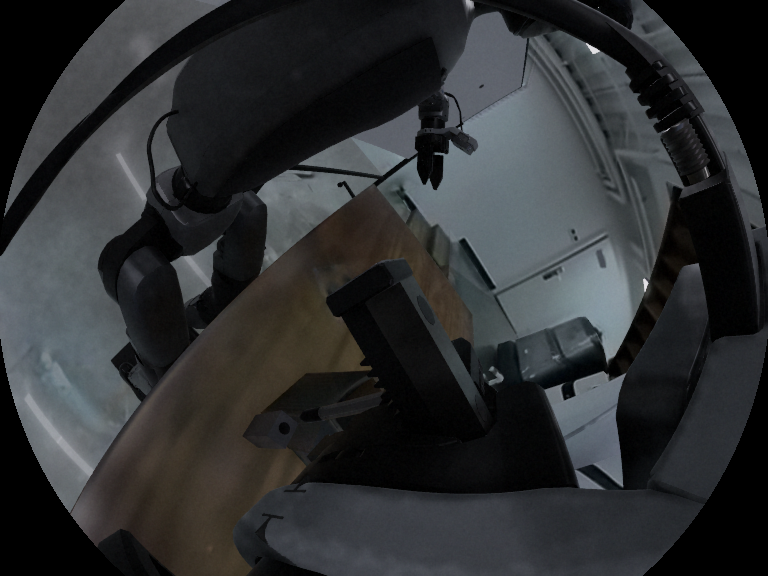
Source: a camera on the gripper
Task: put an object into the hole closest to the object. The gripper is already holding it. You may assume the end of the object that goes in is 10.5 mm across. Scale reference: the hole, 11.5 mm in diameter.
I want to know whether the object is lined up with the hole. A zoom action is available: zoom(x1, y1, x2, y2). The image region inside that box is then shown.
zoom(240, 380, 340, 480)
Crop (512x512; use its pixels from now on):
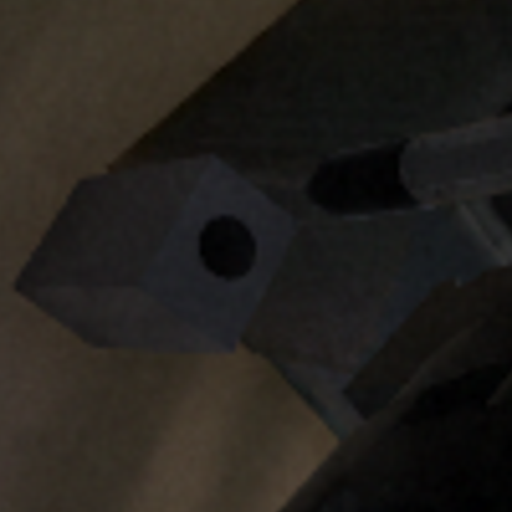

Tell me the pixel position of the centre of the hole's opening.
(227, 247)

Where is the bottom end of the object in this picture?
(310, 192)

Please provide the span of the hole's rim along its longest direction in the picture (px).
65 px

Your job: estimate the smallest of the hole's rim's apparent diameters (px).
56 px

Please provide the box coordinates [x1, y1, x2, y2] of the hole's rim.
[198, 215, 255, 279]

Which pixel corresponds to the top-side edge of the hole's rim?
(221, 215)

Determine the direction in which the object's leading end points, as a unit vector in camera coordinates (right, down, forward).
[-0.74, 0.44, 0.51]

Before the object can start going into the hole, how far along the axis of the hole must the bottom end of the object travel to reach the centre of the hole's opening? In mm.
34 mm

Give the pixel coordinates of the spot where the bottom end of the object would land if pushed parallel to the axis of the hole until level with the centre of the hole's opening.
(207, 207)

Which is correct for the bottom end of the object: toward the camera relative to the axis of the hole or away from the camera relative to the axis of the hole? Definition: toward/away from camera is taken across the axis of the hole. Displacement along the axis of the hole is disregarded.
toward

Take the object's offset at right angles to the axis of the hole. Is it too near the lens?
Yes

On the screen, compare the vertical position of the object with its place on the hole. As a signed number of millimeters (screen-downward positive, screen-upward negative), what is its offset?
-7 mm
